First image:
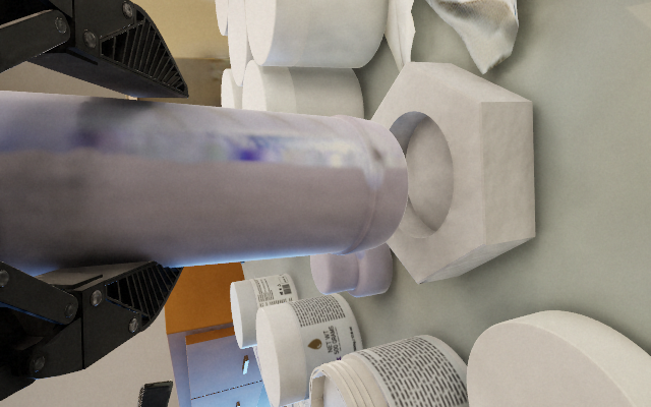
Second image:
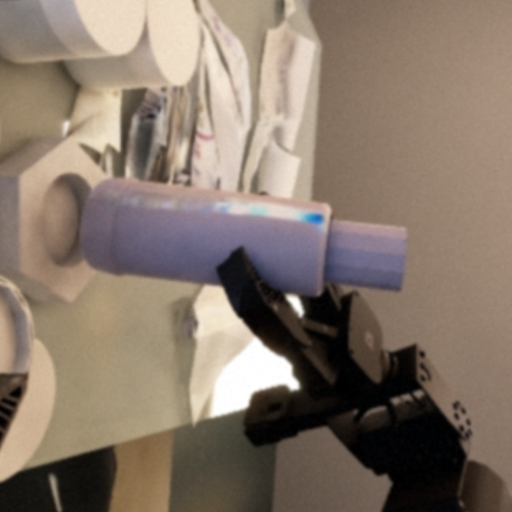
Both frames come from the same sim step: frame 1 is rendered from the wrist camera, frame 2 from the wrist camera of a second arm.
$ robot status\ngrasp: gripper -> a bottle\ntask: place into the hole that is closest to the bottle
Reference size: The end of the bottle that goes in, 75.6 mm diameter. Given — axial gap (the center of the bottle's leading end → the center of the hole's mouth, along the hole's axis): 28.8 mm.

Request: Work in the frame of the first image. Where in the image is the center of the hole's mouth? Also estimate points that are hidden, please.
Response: (411, 175)

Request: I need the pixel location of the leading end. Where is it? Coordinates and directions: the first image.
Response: (370, 185)

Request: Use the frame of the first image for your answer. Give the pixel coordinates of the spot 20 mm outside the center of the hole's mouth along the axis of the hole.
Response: (382, 178)

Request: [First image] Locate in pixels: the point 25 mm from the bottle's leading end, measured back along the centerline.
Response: (333, 185)

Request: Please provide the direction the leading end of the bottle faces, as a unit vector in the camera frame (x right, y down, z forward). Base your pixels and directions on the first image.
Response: [0.86, -0.03, 0.51]

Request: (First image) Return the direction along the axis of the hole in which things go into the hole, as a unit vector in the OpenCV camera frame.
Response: [0.93, -0.10, 0.37]

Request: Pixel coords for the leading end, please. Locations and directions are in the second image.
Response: (99, 223)

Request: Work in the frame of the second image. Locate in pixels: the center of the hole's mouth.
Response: (70, 220)

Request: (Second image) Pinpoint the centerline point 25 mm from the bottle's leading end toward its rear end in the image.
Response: (129, 227)

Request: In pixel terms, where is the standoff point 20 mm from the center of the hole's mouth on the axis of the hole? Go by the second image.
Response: (91, 220)

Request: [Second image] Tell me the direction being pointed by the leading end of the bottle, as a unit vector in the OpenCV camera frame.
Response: [-0.98, -0.10, 0.19]

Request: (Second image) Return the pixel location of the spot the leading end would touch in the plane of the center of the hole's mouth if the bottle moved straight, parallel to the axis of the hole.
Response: (68, 222)

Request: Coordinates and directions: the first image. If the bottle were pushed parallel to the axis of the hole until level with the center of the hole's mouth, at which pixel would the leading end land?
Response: (412, 181)

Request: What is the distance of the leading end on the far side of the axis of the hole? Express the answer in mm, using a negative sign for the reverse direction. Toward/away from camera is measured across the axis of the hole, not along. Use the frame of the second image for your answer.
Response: -2.8

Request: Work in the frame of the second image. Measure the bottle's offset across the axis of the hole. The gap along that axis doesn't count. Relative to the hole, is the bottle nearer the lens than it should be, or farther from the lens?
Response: Nearer

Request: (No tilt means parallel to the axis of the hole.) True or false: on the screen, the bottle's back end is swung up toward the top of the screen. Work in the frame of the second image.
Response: False

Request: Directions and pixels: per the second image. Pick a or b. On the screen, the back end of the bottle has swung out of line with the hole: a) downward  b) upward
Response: a

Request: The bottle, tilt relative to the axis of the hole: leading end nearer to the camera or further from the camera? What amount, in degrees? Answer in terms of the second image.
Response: 8.8° nearer

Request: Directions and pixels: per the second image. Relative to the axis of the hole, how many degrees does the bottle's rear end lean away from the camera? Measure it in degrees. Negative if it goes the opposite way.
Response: +8.8
